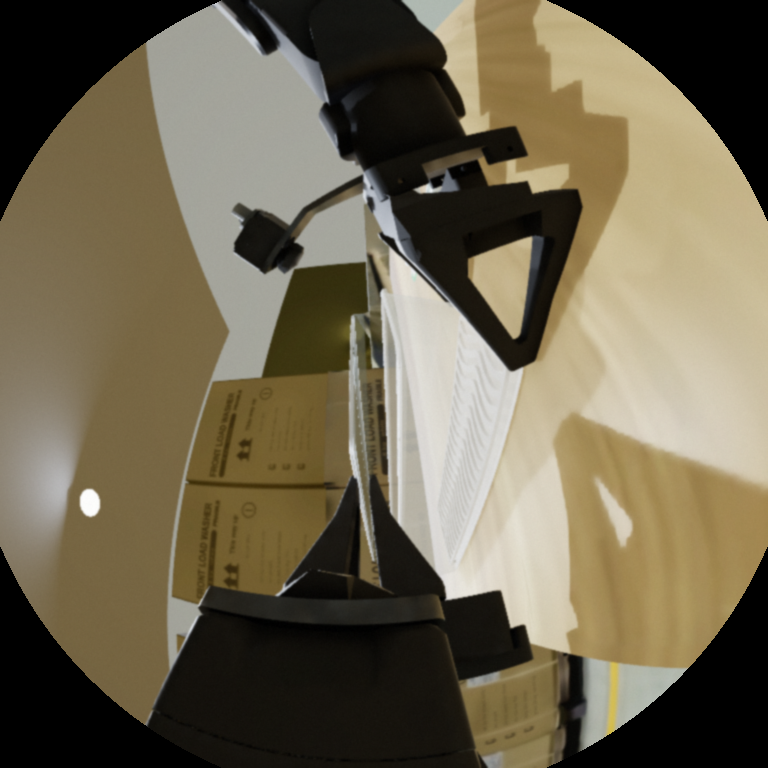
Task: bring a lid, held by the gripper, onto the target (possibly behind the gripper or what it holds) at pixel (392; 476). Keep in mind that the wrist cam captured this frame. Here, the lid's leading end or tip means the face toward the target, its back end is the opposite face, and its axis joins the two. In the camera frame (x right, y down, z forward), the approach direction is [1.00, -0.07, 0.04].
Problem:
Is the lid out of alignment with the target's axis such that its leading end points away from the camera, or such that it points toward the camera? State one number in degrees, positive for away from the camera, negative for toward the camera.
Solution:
1
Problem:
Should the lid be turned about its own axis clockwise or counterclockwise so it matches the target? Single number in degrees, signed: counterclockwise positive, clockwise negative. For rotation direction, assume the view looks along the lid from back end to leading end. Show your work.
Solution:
Across its leading end, its midline runs from [370, 430] to [377, 535]
Matched to the target, that would run from [371, 438] to [376, 530]
So it's rolled about 14° clockwise
=> 14
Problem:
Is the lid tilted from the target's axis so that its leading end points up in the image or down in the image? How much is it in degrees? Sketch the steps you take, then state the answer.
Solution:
Leading end at [373, 478]
10 mm back along its center line: [362, 478]
If it were straight, that would be at [362, 479]
The difference has a component of 0.1 px up in the image
At about 1.04 px/mm, that's 0.1 / 1.04 = 0.1 mm
Its back end leans asin(0.1 / 10) = 1° that way, so its leading end points down in the image
=> Down, 1 degree
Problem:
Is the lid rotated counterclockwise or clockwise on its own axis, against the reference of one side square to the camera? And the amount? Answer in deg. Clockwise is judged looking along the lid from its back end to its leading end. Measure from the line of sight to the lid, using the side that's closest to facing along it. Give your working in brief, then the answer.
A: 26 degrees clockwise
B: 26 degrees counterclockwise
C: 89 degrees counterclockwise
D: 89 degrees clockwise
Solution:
Across its leading end, its midline runs from [370, 430] to [377, 535]
Square to the camera, that would run from [370, 420] to [377, 536]
So it's rolled about 26° counterclockwise
=> B
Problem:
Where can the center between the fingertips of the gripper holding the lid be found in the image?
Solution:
[364, 481]
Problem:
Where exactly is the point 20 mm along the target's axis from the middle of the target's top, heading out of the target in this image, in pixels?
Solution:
[368, 478]
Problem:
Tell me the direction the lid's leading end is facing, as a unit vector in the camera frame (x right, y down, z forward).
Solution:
[1.00, -0.05, 0.05]
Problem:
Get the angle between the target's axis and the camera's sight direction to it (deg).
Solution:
88 degrees
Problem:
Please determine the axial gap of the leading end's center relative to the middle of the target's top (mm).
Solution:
16.4 mm
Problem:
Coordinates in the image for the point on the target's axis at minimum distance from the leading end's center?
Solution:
[372, 478]
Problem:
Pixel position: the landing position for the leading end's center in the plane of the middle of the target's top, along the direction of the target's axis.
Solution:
[390, 477]
